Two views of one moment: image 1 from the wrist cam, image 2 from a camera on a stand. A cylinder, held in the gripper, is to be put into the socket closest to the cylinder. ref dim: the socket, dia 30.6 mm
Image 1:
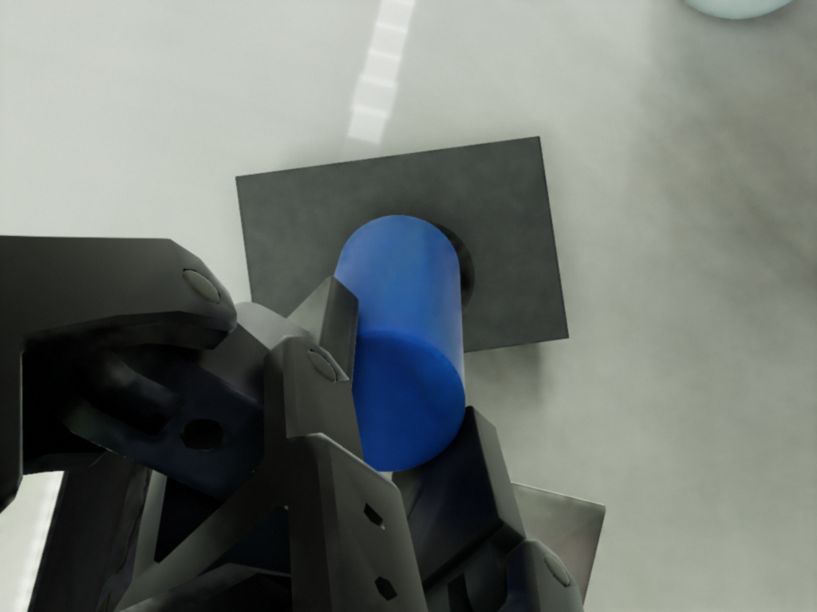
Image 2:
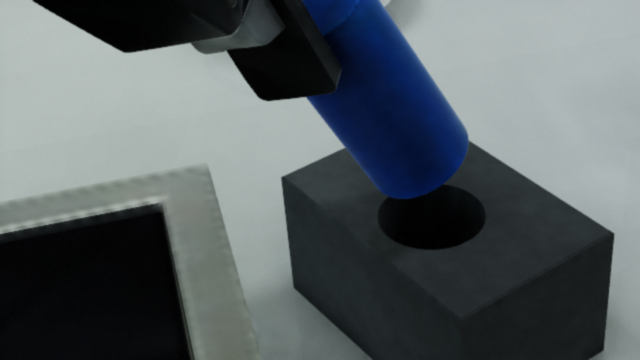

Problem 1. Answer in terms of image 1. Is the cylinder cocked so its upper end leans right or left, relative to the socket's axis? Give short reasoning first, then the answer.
Leading end at [398, 271]
50 mm back along its center line: [387, 374]
If it were straight, that would be at [402, 250]
The difference has a component of 14.5 px left
At about 5.4 px/mm, that's 14.5 / 5.4 = 2.7 mm
Its upper end leans asin(2.7 / 50) = 3° that way, so its leading end points right
Answer: Left
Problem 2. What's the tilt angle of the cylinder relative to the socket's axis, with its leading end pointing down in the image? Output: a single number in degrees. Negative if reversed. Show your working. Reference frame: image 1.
Leading end at [398, 271]
50 mm back along its center line: [387, 374]
If it were straight, that would be at [402, 250]
The difference has a component of 123.1 px down in the image
At about 5.39 px/mm, that's 123.1 / 5.39 = 22.8 mm
Its upper end leans asin(22.8 / 50) = 27° that way, so its leading end points up in the image
Answer: -27
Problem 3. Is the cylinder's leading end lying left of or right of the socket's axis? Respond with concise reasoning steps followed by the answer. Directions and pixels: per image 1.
Leading end at [398, 271], socket at [417, 276]
Gap along the axis ≈ 17.2 mm
Pushed straight in, it lands at [398, 276]
Its miss has a component of 19.2 px left
Scale that way ≈ 3.77 px/mm
Offset = 19.2 / 3.77 = 5.1 mm
Answer: Left
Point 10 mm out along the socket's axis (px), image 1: [418, 274]
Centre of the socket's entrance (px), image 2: [431, 215]
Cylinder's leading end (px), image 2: [420, 156]
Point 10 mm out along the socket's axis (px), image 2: [430, 186]
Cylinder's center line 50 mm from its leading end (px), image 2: [332, 35]
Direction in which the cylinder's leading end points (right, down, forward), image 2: [0.49, 0.60, 0.63]
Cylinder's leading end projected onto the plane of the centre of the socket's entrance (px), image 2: [421, 206]
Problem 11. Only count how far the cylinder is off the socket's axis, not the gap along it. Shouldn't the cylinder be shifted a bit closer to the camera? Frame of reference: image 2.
Yes
